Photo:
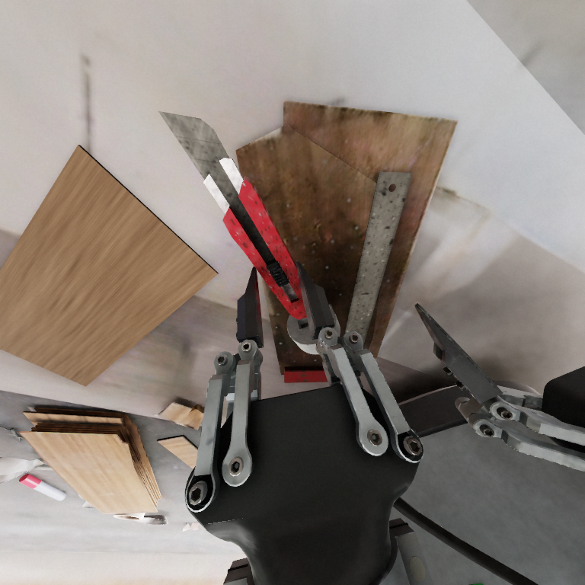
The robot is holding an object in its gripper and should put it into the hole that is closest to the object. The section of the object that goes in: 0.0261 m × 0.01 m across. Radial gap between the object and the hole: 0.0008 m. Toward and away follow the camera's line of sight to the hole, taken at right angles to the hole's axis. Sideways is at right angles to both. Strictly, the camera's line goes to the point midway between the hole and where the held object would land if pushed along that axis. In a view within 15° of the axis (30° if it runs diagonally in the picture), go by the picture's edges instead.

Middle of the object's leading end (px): (307, 313)
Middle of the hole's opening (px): (310, 320)
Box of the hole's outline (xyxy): [297, 311, 323, 329]
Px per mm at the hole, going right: 0.9
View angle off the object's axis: 40.4 deg
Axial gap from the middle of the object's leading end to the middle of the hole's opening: 11.7 mm
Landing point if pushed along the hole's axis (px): (310, 319)
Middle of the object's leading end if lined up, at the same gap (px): (307, 315)

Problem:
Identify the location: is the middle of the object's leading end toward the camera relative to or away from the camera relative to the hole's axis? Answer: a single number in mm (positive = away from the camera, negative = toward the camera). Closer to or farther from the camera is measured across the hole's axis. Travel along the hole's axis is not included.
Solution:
+1.7

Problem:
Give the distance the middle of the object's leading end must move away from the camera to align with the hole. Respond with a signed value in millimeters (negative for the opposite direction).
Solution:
-1.7

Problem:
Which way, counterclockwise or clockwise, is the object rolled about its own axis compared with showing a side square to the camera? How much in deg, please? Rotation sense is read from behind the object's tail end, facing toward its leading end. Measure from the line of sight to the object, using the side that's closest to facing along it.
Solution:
11.4 deg clockwise

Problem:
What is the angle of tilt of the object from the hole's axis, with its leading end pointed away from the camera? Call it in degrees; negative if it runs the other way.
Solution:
-5.0

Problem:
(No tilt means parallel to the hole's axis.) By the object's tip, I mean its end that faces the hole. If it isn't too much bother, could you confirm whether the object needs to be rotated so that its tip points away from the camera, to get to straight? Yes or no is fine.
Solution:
Yes
